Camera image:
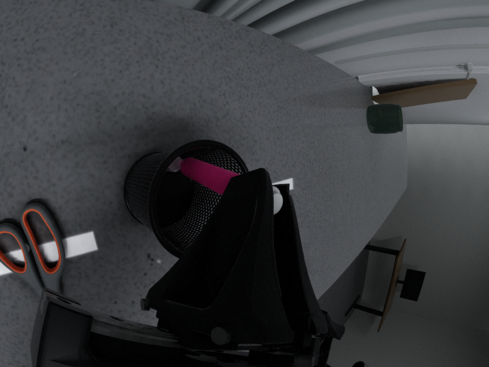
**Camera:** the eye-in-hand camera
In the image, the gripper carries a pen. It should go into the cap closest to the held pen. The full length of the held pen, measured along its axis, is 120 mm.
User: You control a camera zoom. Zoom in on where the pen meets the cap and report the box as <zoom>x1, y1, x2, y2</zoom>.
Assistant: <zoom>130, 120, 230, 220</zoom>
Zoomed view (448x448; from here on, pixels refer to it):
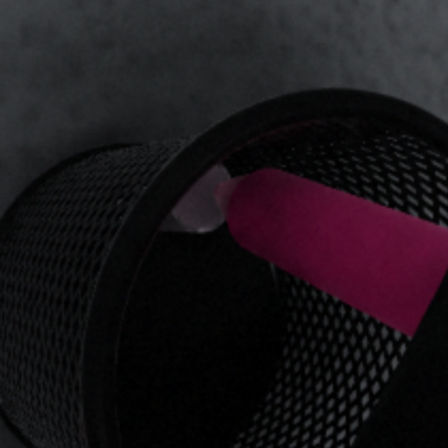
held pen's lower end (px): (220, 190)
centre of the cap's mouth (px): (201, 194)
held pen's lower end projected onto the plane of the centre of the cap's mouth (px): (193, 191)
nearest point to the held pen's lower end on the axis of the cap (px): (228, 194)
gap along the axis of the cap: 13.0 mm
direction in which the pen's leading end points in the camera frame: [-0.61, -0.24, 0.76]
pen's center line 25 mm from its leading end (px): (271, 213)
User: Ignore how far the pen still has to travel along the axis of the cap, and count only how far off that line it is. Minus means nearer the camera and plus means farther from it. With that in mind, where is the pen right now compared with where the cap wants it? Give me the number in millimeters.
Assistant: -1.9 mm
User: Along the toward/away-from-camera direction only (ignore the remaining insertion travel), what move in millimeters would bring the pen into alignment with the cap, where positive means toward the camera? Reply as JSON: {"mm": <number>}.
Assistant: {"mm": -1.9}
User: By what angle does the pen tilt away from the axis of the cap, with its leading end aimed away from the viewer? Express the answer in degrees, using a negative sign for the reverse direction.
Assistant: 4.3
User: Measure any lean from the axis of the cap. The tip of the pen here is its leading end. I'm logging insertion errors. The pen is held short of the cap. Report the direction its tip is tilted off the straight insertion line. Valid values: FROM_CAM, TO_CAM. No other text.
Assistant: FROM_CAM
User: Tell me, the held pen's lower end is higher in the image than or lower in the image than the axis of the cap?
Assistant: higher
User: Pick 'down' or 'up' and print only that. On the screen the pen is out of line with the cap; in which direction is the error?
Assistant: up
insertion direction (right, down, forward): [-0.67, -0.07, 0.74]
